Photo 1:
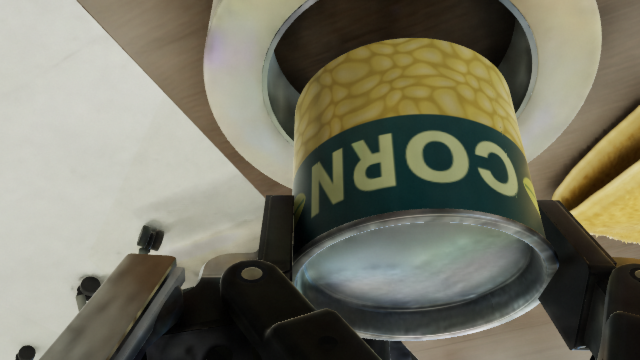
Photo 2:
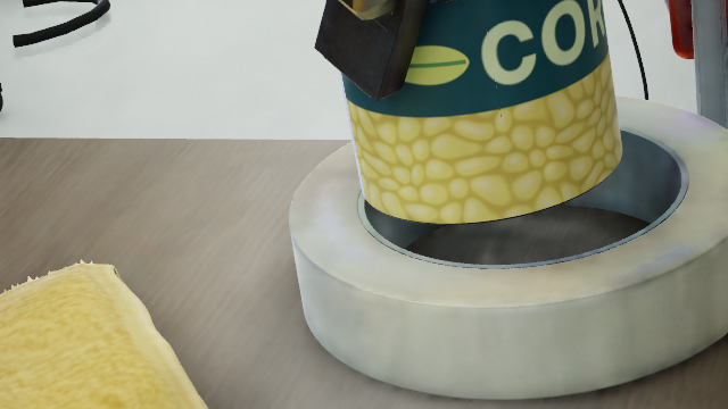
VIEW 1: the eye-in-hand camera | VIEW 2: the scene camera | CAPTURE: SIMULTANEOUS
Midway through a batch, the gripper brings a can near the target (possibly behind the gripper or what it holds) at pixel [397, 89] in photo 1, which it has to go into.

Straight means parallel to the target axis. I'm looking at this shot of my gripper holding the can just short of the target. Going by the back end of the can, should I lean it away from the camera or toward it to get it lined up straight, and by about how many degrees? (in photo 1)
Toward the camera, 4°

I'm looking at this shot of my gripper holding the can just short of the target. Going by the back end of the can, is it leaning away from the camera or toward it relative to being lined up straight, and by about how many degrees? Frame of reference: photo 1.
Away from the camera, 4°

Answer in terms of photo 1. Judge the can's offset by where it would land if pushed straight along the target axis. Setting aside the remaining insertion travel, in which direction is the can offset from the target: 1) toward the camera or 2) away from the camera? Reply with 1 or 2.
2

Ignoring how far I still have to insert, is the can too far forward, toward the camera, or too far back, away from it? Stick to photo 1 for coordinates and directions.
It's too far back.
